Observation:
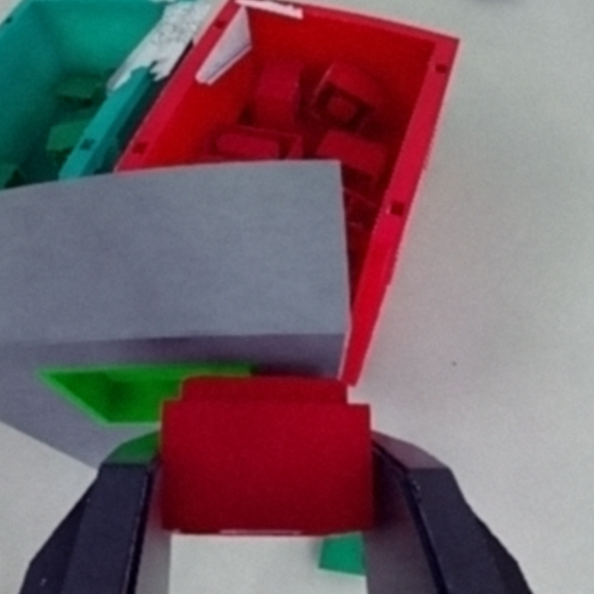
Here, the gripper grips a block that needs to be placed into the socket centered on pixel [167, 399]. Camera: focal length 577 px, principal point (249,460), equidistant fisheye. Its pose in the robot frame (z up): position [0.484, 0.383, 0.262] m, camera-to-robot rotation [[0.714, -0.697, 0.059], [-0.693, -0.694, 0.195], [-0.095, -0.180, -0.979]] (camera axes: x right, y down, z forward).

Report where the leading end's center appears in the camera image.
(261,398)

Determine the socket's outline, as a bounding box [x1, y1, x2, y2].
[48, 367, 262, 422]

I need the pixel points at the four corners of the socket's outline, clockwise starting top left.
(48,374), (248,367), (262,420), (110,422)

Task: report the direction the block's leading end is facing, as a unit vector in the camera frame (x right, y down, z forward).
[0.01, -0.99, 0.16]

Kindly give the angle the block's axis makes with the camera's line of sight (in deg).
75

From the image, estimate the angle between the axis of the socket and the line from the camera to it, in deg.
74

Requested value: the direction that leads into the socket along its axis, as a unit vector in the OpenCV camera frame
[0.01, -0.98, 0.18]

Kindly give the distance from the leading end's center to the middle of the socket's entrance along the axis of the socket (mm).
4.1

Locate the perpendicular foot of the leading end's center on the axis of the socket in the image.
(166,418)

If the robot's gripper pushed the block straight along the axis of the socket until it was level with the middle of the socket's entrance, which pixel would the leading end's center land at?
(261,376)

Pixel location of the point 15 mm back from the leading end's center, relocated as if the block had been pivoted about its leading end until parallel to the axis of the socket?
(260,484)

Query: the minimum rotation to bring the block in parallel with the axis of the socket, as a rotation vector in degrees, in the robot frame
[-1, 1, 0]

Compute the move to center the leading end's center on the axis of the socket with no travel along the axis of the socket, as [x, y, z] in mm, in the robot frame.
[-14.2, 14.1, -13.1]

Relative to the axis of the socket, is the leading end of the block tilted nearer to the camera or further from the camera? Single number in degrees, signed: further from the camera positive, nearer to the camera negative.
-1

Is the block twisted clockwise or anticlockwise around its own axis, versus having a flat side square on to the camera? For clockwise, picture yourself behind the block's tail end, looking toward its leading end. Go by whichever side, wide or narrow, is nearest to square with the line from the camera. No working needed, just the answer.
clockwise

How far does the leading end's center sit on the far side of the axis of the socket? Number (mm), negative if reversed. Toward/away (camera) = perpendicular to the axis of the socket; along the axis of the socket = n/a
-16.2

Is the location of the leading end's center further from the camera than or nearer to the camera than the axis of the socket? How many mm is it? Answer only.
16.2 mm nearer

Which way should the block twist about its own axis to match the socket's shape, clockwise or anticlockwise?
anticlockwise

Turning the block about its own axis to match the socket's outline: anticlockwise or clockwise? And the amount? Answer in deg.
7 degrees anticlockwise
